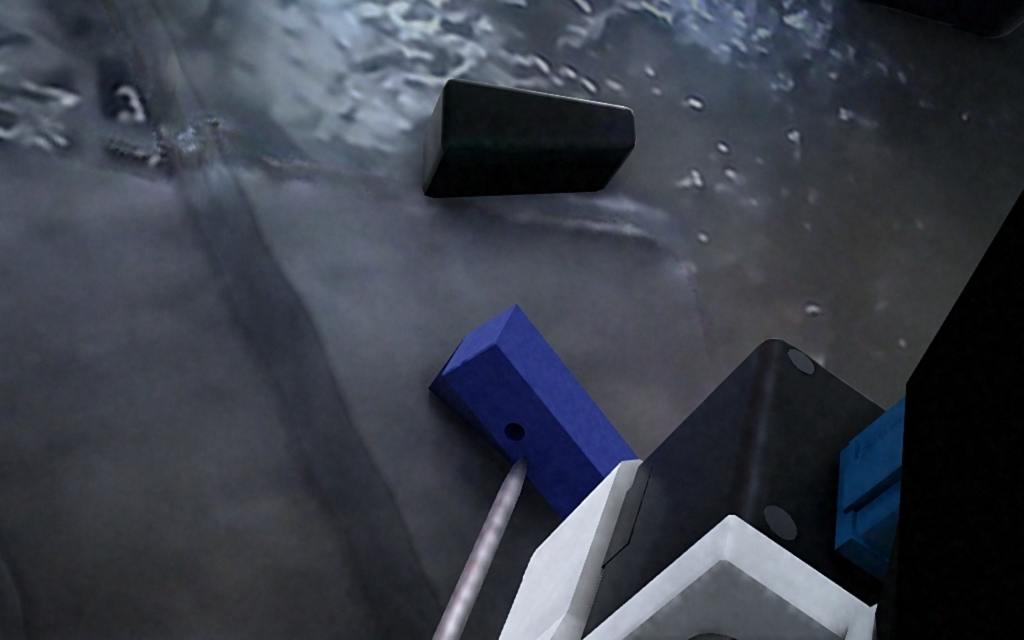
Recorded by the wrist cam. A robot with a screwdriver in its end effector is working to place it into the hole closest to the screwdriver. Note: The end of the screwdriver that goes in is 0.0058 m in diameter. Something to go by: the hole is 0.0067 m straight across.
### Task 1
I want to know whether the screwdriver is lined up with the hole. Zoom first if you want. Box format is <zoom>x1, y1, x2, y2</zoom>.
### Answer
<zoom>450, 380, 590, 520</zoom>
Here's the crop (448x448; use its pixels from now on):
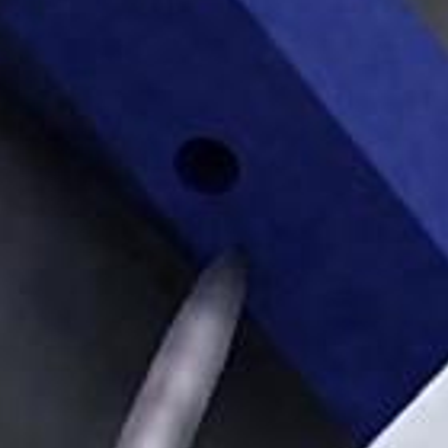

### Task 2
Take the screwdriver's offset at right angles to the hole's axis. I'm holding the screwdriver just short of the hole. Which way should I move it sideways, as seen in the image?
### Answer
Left.

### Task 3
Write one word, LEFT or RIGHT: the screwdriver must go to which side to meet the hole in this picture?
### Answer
LEFT

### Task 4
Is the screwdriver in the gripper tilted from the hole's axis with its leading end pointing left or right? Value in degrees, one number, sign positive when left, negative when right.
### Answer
-1
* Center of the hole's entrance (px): [206, 166]
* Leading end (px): [238, 248]
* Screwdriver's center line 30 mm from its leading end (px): [155, 443]
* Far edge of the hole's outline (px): [196, 191]
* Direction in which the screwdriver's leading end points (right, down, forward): [0.25, -0.43, 0.87]
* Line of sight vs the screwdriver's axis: 37°
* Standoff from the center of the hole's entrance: 10 mm
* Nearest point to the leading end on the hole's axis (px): [181, 225]
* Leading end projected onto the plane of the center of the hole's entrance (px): [262, 188]
